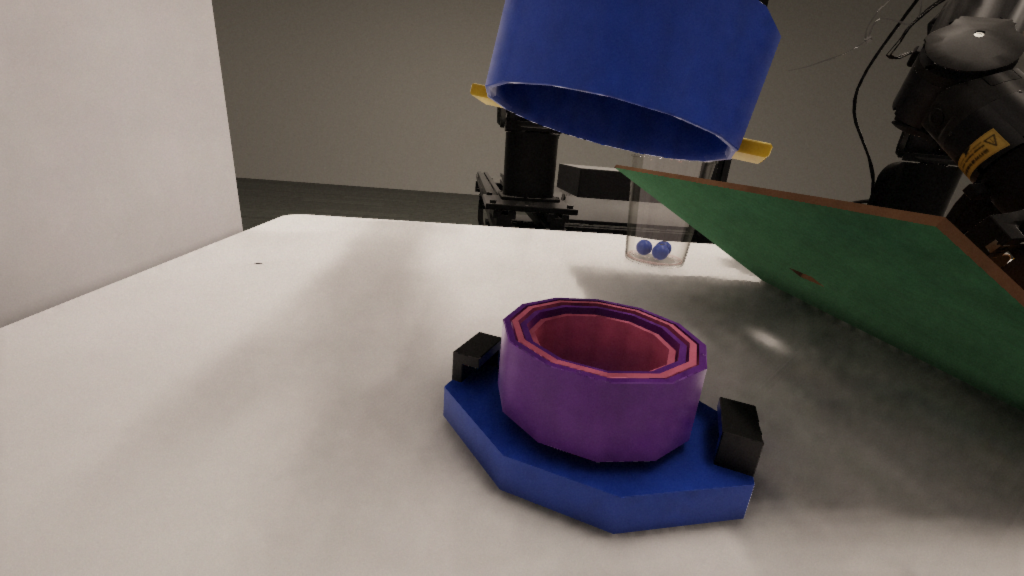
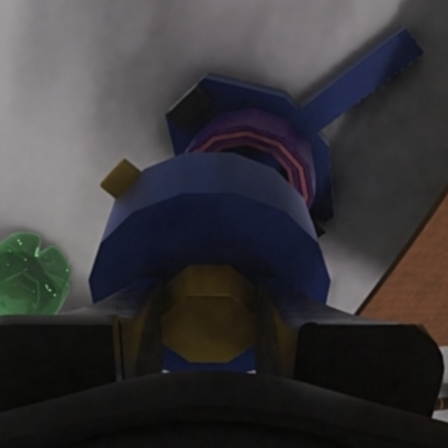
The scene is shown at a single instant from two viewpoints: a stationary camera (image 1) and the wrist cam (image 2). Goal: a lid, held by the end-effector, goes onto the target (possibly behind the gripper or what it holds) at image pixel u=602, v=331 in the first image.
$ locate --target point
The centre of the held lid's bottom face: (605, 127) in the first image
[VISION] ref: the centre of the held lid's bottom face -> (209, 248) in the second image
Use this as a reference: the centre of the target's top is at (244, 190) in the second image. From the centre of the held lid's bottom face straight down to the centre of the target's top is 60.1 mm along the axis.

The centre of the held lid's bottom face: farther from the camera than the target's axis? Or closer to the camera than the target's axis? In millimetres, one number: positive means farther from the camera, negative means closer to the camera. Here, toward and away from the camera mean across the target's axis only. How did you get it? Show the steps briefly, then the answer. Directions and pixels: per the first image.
The first image: leading end at (605, 127), target at (602, 331)
The second image: leading end at (209, 248), target at (244, 190)
Let g be the gap along the axis, d the offset away from the first image's camera, and s the offset to the right in the first image
s ≈ -8.1 mm
In the first image it looks 57.6 mm out along the axis: 0.93 g + 0.38 d + 0.01 s = 57.6
In the second image it looks 21.9 mm out along the axis: 0.48 g - 0.81 d + 0.33 s = 21.9
Solving: g = 59.9 mm, d = 5.2 mm
Answer: 5.2
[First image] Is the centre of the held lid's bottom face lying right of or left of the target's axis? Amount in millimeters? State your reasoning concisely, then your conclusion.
Leading end at (605, 127), target at (602, 331)
Gap along the axis ≈ 60.1 mm
Pushed straight on, it lands at (577, 321)
Its miss has a component of 25.6 px left
Scale that way ≈ 3.16 px/mm
Offset = 25.6 / 3.16 = 8.1 mm
Answer: Left, 8.1 mm
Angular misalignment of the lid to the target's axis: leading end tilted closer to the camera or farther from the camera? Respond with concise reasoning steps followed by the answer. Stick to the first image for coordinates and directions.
If it were straight, the lid would be seen about 93° from end-on
It's seen about 100° from end-on
Its rear end leans 100 - 93 = 7° farther from the camera, so its leading end points closer to the camera
Answer: Closer
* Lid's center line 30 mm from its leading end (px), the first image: (639, 13)
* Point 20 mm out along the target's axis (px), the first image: (612, 270)
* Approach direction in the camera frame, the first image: [-0.08, 0.95, 0.31]
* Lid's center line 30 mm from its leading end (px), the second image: (209, 308)
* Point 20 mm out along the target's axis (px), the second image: (237, 213)
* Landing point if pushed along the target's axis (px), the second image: (237, 171)
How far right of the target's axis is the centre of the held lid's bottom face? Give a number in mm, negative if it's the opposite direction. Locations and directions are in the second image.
-5.7
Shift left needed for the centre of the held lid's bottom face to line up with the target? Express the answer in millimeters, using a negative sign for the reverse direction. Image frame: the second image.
-5.7
